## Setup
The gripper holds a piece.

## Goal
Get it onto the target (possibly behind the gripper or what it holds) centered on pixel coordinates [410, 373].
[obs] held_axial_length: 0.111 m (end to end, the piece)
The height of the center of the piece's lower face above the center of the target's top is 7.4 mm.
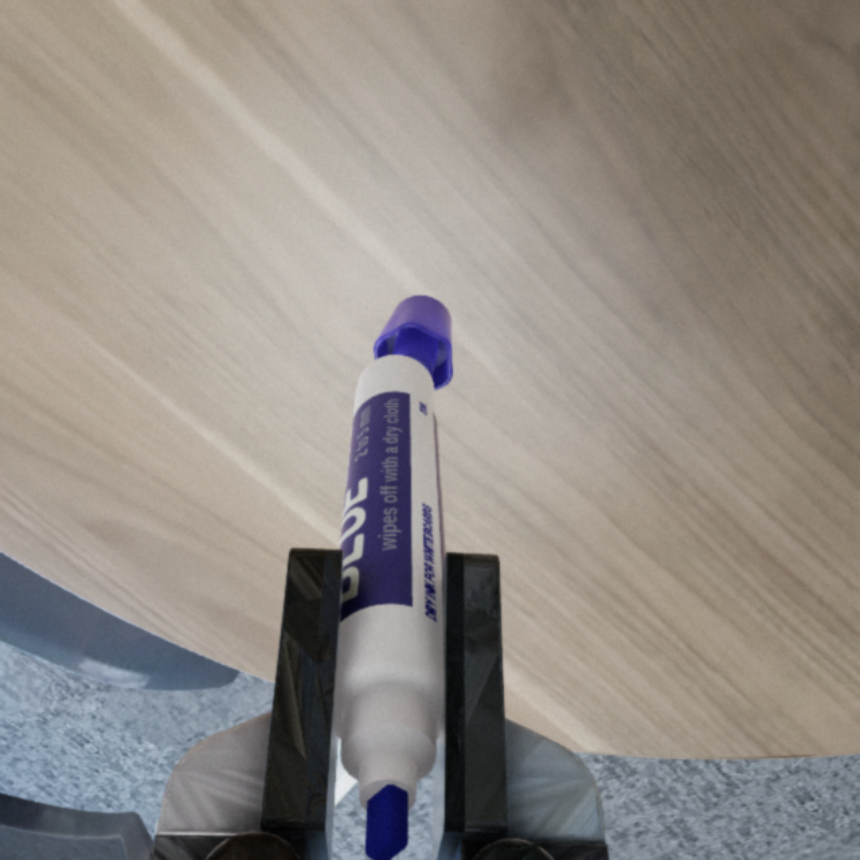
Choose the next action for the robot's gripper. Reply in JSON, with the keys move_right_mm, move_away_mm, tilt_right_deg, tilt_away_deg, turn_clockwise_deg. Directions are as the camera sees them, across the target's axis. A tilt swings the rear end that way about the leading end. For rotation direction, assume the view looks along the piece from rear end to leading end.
{"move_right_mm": 2.5, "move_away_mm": -0.8, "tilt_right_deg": -6, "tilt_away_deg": 1, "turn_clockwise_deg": 0}
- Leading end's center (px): [395, 389]
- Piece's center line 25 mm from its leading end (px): [394, 448]
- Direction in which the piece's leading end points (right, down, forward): [-0.02, -0.51, 0.86]
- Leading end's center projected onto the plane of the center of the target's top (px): [399, 374]
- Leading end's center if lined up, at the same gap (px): [407, 388]
